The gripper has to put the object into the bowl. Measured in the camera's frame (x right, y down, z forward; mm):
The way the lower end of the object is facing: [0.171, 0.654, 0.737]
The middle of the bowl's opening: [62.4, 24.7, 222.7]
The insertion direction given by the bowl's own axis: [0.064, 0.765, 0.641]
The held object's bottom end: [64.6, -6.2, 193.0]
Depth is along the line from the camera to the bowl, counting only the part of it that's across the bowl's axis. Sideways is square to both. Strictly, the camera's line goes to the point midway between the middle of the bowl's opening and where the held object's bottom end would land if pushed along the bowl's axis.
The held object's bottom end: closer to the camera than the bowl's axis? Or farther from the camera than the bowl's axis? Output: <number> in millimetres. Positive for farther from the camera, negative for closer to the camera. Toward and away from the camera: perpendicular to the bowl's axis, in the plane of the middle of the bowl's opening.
-1
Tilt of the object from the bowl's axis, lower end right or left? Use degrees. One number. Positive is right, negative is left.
3
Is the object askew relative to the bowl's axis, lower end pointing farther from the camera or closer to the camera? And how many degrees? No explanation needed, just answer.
Farther, 10°
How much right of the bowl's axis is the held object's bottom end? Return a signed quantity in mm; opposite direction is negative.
6
